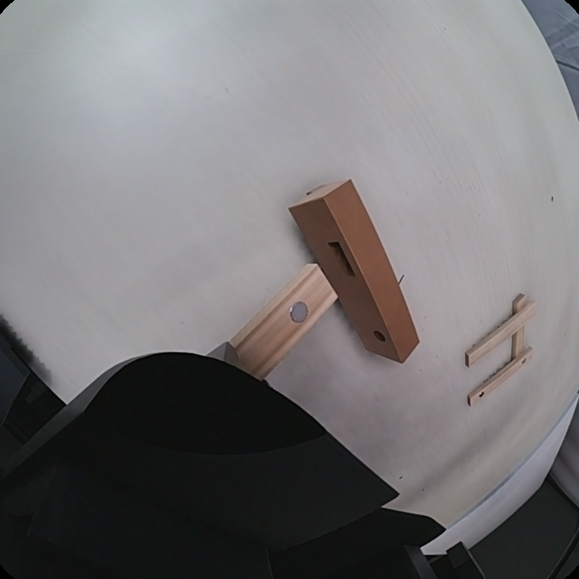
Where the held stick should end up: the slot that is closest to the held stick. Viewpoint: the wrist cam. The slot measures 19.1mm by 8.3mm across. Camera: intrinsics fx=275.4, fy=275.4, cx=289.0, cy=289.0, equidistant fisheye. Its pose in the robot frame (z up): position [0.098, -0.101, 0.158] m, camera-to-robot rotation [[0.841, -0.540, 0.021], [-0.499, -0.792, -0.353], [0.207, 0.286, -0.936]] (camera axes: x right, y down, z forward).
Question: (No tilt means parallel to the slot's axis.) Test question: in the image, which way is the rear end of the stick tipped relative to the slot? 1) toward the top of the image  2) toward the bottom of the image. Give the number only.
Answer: 2
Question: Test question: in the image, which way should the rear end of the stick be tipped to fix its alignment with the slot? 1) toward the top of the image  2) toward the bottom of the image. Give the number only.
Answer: 1
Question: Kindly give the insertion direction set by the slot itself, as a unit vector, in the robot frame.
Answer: [0.95, 0.00, -0.33]
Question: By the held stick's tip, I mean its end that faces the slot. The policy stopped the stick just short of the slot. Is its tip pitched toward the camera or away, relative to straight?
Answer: Its tip is pitched away from the camera.
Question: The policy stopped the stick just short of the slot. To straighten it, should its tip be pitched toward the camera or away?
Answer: Its tip should be pitched toward the camera.
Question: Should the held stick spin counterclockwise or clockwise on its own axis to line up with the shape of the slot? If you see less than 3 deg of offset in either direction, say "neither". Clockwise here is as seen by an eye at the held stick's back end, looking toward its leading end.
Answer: neither
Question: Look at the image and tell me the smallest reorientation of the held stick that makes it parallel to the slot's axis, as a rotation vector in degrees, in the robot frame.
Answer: [-1, -4, -4]
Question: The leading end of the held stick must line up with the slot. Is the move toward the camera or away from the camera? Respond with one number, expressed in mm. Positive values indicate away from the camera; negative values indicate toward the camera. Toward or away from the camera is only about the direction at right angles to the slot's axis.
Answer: +10
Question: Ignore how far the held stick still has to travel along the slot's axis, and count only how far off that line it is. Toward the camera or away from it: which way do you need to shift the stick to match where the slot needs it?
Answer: Away
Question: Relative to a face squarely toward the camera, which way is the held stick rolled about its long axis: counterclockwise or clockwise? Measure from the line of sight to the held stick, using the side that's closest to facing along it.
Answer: clockwise
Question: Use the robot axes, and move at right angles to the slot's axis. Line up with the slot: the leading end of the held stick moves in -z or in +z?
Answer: -z
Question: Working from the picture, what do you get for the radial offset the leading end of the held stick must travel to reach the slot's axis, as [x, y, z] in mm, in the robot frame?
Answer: [-3.1, -2.8, -9.1]
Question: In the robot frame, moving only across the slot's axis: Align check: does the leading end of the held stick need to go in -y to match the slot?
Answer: yes
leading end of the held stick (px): (322, 280)
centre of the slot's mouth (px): (341, 259)
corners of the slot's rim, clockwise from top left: (327, 242), (338, 241), (355, 276), (344, 275)
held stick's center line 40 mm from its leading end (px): (254, 352)
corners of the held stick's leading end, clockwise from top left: (306, 263), (317, 263), (338, 297), (327, 295)
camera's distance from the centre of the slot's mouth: 13.0 cm
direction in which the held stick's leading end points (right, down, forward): [0.66, -0.66, 0.36]
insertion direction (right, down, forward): [0.73, -0.60, 0.33]
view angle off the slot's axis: 59 deg
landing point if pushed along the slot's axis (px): (352, 254)
